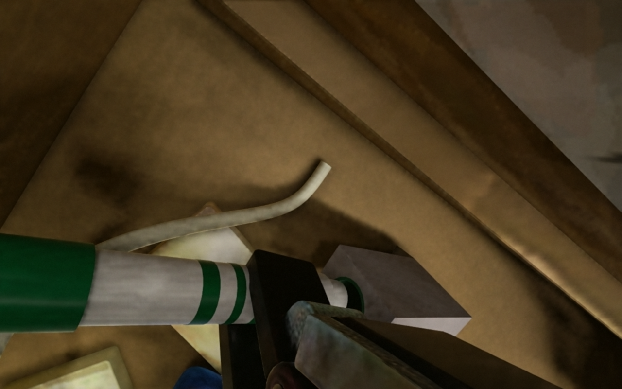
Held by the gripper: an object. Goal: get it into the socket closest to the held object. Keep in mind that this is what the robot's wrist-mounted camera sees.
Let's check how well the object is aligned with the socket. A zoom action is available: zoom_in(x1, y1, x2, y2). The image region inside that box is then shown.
zoom_in(170, 149, 410, 389)
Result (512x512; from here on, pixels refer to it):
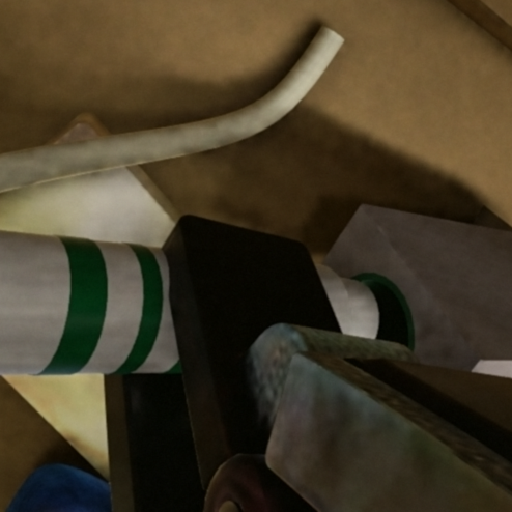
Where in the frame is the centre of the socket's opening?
(367, 334)
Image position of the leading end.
(351, 317)
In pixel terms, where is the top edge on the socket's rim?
(367, 279)
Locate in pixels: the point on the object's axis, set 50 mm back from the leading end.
(89, 305)
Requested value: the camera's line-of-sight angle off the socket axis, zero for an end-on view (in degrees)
43.3 degrees
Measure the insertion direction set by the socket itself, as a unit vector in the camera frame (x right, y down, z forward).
[0.75, 0.22, 0.63]
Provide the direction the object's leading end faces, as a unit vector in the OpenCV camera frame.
[0.75, 0.22, 0.63]
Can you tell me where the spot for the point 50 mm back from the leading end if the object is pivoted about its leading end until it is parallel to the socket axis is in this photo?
(90, 305)
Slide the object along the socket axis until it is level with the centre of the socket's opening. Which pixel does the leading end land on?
(361, 318)
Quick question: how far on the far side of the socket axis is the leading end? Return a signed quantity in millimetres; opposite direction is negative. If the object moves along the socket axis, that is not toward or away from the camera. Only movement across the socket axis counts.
1.5
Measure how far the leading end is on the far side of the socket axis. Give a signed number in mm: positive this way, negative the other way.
1.5
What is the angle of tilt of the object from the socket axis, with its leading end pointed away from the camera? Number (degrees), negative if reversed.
-0.2
